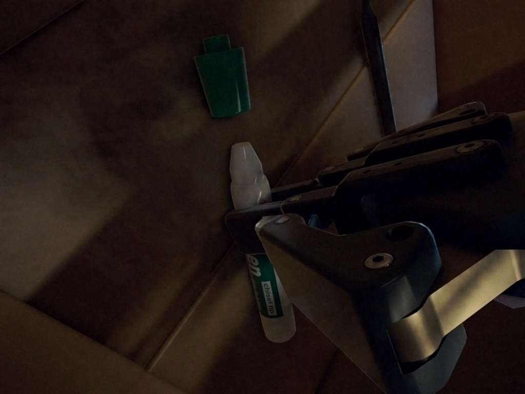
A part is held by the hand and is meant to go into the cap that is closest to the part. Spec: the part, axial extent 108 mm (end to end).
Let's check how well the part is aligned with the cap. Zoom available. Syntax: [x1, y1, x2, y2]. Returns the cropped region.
[170, 70, 330, 230]
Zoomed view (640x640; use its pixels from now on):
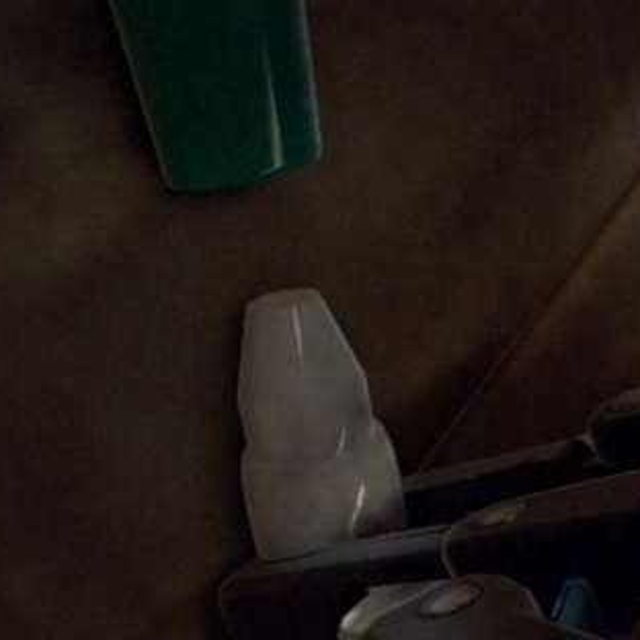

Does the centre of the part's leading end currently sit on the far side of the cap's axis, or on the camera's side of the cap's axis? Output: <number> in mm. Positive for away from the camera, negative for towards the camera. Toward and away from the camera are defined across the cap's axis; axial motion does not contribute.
+2.9

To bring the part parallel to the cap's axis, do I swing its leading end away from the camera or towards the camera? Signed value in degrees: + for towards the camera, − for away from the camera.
0

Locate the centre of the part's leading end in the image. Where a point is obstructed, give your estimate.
(282, 300)

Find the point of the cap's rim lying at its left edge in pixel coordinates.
(174, 184)

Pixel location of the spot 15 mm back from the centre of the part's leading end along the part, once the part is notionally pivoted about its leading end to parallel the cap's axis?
(310, 428)

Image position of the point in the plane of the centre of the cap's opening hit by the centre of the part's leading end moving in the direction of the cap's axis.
(253, 163)
